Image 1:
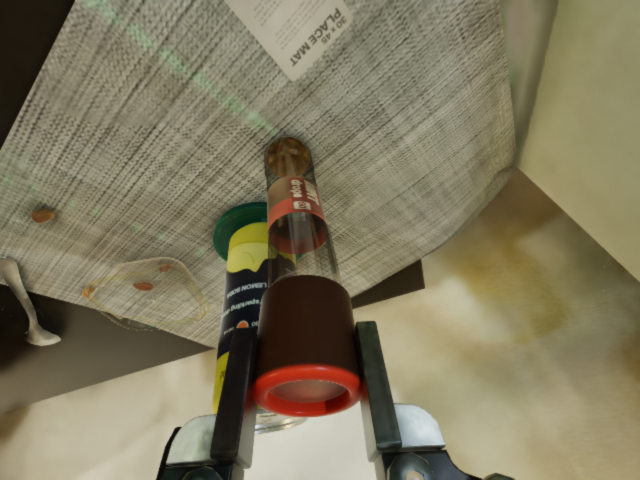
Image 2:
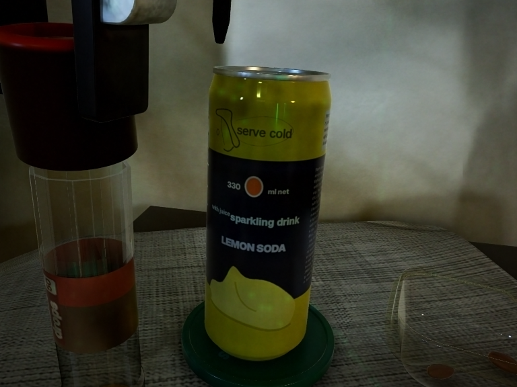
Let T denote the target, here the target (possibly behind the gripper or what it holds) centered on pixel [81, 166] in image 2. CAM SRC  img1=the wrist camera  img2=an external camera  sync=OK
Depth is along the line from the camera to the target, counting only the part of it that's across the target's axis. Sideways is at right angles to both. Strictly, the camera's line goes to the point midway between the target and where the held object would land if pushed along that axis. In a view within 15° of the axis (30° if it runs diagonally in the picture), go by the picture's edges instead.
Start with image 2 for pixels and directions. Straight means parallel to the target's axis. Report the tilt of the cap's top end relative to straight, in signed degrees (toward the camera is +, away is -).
+9°
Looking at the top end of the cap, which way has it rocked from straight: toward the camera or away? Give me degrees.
Toward the camera, 9°
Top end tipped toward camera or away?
toward
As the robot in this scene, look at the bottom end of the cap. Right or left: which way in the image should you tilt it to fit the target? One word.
left
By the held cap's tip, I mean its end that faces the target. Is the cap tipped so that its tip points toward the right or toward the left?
Its tip points toward the right.
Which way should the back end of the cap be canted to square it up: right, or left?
It should be canted right.
